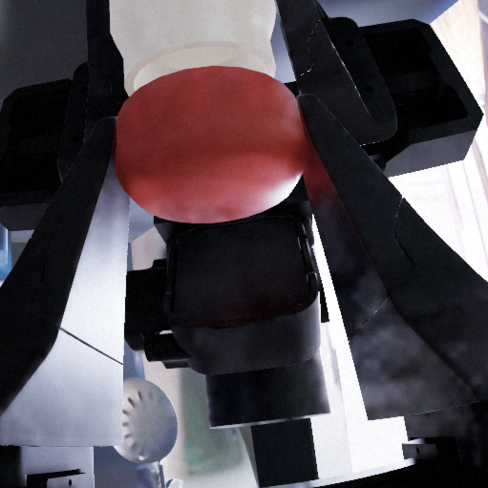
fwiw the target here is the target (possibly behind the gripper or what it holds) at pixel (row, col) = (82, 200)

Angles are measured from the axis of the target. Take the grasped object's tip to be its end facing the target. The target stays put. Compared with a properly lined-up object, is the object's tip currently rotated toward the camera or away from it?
The tip is rotated 12° away from the camera.

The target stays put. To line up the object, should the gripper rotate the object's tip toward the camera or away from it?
Rotate the tip 12° toward the camera.

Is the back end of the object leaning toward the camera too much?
Yes

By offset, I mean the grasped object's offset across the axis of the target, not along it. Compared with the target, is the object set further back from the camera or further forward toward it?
Further back

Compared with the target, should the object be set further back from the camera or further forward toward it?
Further forward
